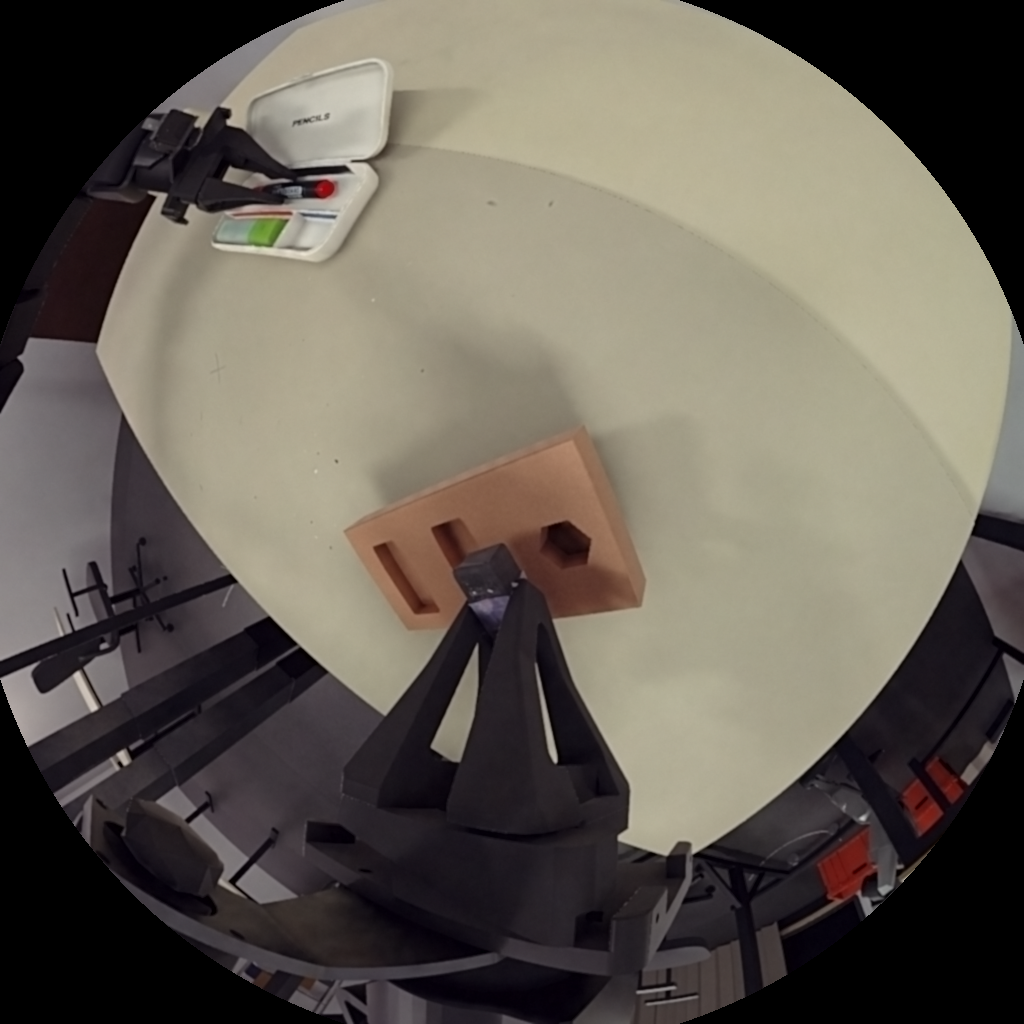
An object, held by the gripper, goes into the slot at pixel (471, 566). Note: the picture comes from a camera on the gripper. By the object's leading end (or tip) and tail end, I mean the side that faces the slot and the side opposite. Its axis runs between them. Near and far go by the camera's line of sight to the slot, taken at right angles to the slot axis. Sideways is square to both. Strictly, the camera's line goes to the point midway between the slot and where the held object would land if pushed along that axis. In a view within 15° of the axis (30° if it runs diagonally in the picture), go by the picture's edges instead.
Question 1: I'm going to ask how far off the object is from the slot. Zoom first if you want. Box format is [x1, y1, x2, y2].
[390, 410, 690, 710]
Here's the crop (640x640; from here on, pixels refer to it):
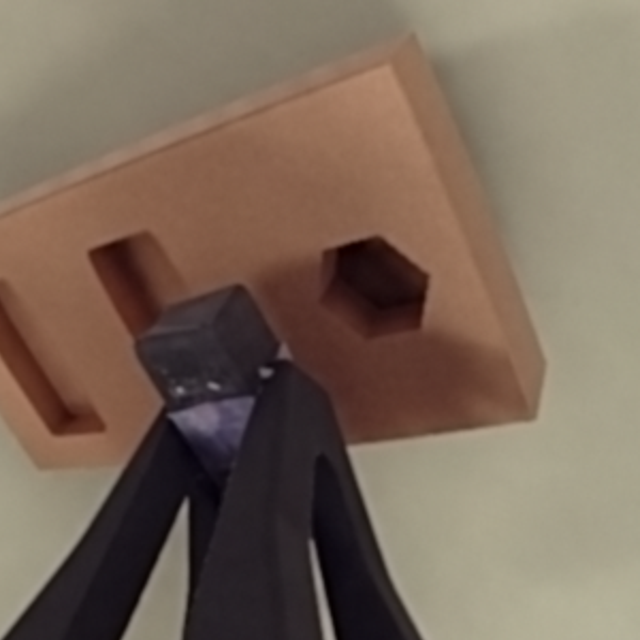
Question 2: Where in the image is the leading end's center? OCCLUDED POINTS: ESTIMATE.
[264, 388]
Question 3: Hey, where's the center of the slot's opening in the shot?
[172, 333]
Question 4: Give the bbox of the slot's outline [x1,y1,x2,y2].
[88, 230, 258, 422]
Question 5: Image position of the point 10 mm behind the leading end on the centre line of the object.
[245, 426]
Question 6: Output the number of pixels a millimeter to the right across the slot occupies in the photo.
5.1
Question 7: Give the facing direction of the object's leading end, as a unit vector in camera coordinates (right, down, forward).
[0.30, -0.43, 0.85]
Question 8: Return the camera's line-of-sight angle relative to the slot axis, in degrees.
47
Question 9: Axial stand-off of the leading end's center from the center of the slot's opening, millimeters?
15 mm
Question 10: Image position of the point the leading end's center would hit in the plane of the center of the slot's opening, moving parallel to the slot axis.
[295, 339]
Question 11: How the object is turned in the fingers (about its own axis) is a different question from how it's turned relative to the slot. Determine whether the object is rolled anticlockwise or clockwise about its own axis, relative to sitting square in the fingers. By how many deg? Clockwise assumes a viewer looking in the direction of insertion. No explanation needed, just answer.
0°
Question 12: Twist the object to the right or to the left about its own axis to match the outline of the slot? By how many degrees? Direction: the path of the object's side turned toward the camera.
0°
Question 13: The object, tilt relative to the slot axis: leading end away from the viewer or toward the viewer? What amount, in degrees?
4° away
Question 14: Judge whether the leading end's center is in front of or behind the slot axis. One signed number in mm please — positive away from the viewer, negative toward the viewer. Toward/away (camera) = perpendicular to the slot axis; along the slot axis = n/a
-18
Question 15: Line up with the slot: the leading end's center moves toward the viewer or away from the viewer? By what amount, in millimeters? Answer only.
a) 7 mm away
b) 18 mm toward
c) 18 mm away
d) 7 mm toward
c
